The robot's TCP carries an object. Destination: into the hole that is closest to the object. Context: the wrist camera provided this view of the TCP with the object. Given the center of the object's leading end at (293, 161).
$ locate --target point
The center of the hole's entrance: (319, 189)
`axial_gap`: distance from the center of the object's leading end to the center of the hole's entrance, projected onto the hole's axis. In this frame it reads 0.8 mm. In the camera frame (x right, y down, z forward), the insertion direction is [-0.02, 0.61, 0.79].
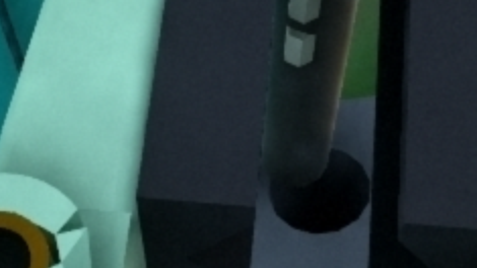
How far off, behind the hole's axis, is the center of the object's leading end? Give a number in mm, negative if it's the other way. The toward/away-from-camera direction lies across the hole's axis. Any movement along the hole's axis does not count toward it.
4.8
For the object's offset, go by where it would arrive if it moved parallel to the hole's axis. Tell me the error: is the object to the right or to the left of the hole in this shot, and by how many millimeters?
To the left, 3.8 millimeters
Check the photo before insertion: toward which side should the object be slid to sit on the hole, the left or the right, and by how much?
The right, 3.8 mm
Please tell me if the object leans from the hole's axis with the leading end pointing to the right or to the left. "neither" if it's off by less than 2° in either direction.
Left
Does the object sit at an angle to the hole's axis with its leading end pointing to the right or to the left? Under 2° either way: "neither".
Left
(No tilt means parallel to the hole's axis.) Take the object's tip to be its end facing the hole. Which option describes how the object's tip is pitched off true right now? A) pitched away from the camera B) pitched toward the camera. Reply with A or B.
A
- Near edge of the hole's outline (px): (322, 233)
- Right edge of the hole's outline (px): (370, 186)
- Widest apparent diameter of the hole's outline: 103 px
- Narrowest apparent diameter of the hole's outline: 86 px
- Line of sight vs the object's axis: 28°
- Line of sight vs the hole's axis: 32°
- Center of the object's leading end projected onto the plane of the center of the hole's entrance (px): (293, 163)
